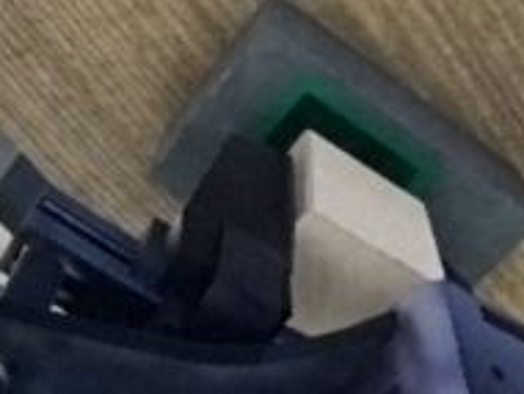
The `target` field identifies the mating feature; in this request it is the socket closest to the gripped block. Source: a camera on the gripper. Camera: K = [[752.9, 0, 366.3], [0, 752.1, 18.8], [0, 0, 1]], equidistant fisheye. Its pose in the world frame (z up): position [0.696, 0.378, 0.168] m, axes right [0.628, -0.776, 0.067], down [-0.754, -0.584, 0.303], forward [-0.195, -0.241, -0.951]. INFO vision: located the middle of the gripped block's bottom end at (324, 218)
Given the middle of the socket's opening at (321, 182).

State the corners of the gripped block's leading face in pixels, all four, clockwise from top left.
(307, 126), (426, 204), (340, 297), (223, 229)
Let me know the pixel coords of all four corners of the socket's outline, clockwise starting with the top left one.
(305, 89), (422, 171), (335, 262), (221, 191)
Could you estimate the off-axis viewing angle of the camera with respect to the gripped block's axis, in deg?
32°
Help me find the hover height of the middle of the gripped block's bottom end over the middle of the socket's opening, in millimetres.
12.1 mm
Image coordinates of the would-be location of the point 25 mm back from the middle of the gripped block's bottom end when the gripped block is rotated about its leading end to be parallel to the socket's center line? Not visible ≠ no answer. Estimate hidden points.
(327, 294)
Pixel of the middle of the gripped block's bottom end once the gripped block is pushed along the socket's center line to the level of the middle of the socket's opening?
(323, 188)
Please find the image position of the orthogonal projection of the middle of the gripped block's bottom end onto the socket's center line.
(322, 211)
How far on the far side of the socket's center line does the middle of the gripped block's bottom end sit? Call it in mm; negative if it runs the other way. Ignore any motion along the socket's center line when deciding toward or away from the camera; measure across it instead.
1.6
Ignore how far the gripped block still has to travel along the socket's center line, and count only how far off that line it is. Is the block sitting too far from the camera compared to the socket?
Yes
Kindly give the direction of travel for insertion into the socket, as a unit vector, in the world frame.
[0.00, 0.00, -1.00]
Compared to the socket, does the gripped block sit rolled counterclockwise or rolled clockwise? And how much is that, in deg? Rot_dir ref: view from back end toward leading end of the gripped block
Counterclockwise, 1°
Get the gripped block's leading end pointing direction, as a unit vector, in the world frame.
[-0.02, 0.00, -1.00]
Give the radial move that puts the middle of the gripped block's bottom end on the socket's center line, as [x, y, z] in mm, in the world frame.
[0.9, 1.4, 0.0]
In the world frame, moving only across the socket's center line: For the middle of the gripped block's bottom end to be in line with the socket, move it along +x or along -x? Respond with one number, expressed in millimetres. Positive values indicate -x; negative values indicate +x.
-0.9
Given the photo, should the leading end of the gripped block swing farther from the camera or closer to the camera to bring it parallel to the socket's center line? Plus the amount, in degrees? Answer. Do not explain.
Closer, 1°
